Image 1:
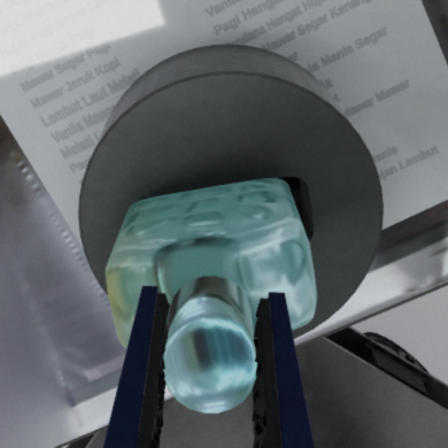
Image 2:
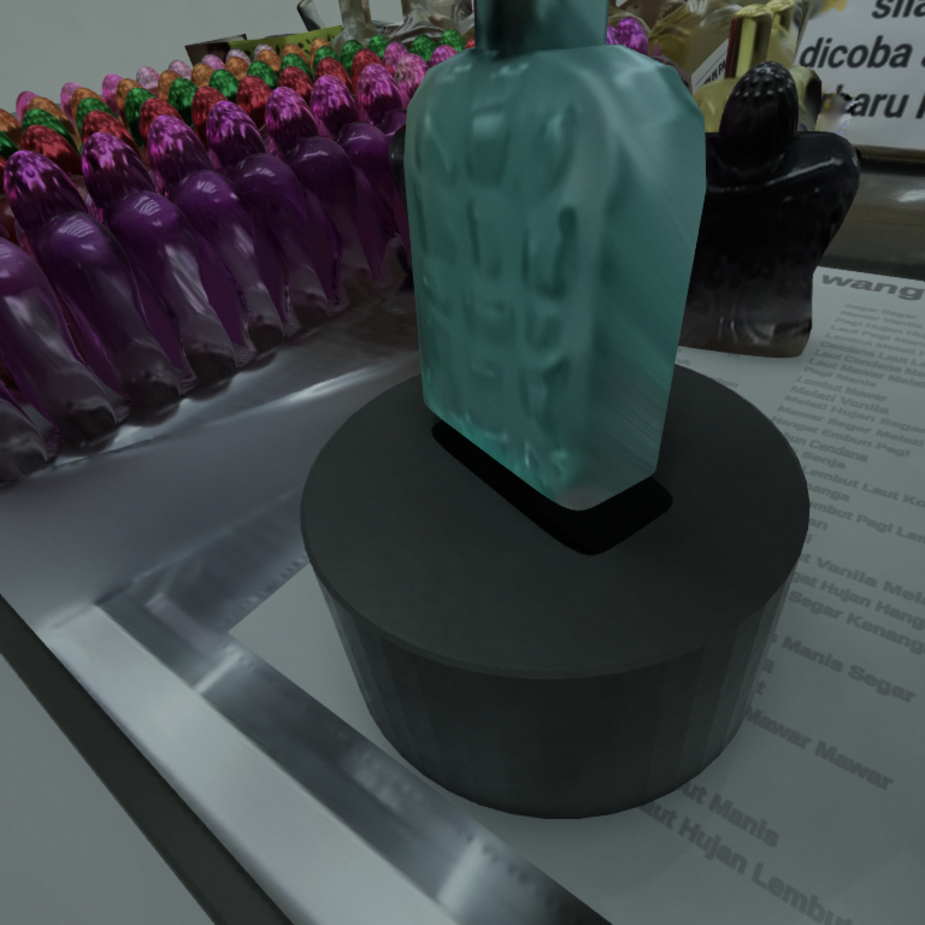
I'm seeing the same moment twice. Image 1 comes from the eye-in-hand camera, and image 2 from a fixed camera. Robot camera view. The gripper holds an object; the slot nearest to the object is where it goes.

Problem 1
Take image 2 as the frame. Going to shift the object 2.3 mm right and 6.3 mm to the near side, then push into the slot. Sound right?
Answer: No. Swing the object's tail end 4° left and 3° to the near side, pivoting on its leading end. Then make that move, and guide it straight in.
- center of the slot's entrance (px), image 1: [229, 221]
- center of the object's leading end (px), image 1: [211, 222]
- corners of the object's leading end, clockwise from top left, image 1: [125, 200], [286, 173], [298, 244], [140, 269]
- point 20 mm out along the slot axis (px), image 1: [231, 244]
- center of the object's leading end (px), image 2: [528, 435]
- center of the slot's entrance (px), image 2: [540, 460]
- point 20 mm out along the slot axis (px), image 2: [536, 388]
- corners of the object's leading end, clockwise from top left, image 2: [415, 404], [498, 373], [665, 473], [572, 523]
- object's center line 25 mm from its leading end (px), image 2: [531, 338]
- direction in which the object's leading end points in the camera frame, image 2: [0.04, 0.81, 0.58]
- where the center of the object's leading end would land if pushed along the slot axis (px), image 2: [529, 445]
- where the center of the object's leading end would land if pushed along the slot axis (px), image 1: [211, 219]
